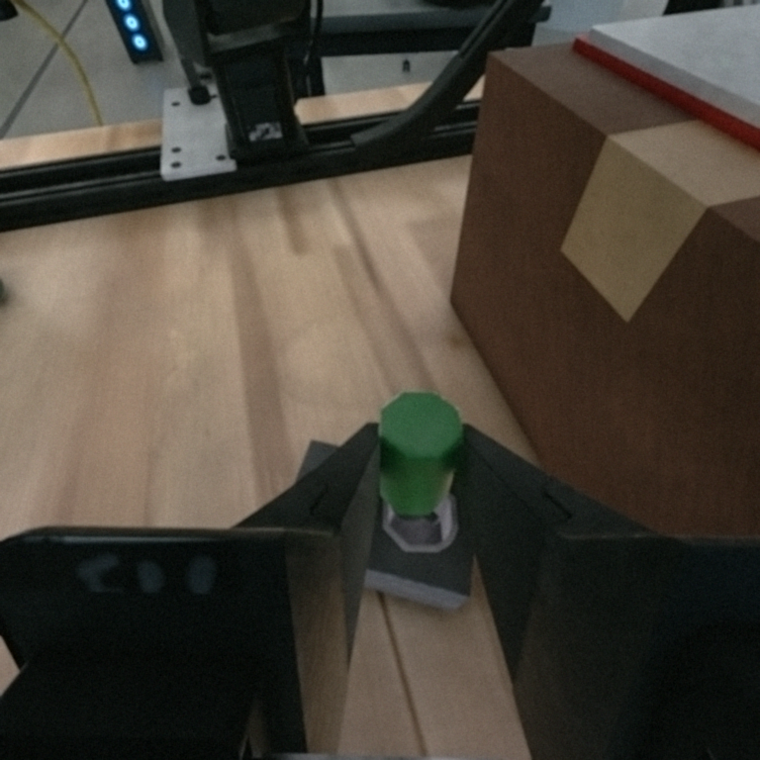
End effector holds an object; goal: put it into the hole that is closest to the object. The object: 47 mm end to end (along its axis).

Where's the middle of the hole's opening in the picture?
(419, 512)
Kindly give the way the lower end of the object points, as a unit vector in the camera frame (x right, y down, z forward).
[0.00, 0.66, 0.75]
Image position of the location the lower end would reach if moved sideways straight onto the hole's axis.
(420, 509)
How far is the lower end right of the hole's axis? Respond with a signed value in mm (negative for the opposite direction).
-3
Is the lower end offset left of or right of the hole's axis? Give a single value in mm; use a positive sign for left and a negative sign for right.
+3
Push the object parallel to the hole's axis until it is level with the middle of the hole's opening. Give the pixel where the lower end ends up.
(410, 506)
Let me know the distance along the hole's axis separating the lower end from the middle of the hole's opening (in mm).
3
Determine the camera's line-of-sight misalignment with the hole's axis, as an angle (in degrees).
17
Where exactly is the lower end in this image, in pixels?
(410, 503)
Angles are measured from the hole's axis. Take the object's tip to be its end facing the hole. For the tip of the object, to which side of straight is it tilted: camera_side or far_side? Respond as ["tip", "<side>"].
["tip", "camera_side"]
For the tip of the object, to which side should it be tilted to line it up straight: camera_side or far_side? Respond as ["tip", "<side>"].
["tip", "far_side"]
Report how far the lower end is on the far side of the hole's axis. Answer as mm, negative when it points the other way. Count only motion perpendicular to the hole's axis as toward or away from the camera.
+1
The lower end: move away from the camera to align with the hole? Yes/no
No
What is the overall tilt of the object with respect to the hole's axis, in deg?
6
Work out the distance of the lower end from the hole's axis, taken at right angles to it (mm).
4
